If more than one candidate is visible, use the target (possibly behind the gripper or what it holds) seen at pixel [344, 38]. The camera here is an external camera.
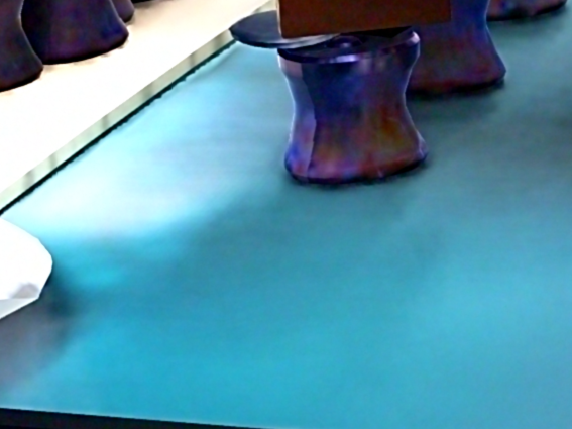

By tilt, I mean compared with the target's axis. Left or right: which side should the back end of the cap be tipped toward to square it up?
Right
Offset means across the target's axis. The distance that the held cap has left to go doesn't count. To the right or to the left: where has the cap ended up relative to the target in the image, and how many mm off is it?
To the left, 8.4 mm
